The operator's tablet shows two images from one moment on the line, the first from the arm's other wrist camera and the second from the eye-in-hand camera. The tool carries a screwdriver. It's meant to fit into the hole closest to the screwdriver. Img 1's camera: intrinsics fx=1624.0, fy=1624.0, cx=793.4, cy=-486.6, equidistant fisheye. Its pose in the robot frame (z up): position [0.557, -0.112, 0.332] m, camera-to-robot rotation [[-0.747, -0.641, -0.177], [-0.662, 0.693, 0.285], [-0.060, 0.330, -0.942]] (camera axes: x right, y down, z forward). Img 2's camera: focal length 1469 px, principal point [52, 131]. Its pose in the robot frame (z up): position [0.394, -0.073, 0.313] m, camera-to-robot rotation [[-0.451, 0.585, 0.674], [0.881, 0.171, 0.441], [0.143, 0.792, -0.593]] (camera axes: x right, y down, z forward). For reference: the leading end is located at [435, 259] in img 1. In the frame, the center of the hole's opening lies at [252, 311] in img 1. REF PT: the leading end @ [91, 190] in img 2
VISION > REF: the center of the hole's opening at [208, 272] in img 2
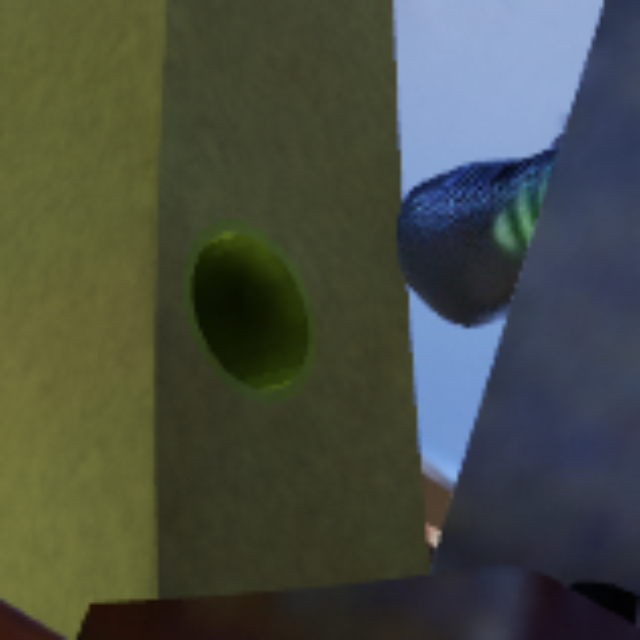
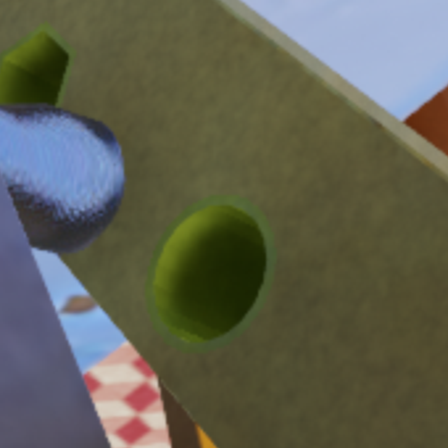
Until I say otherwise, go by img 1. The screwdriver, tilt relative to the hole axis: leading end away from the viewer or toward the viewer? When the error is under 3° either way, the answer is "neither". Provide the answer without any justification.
away
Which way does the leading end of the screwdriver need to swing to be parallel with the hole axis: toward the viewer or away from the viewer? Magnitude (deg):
toward, 7°
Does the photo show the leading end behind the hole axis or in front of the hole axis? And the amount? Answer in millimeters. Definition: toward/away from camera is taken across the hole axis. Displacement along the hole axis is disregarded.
behind, 2.9 mm
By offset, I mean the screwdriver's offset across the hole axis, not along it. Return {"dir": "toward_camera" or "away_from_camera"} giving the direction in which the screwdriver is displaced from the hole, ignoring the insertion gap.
{"dir": "away_from_camera"}
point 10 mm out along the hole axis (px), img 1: [320, 290]
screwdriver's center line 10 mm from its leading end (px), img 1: [506, 234]
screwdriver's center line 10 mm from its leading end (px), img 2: [26, 172]
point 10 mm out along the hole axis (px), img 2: [156, 248]
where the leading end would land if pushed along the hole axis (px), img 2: [218, 250]
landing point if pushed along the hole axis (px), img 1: [270, 310]
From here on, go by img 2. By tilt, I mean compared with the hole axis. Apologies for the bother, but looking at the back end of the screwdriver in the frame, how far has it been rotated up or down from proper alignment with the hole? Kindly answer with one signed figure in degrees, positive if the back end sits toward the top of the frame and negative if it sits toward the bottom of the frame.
-7°
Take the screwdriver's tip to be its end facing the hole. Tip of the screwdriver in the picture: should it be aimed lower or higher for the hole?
lower
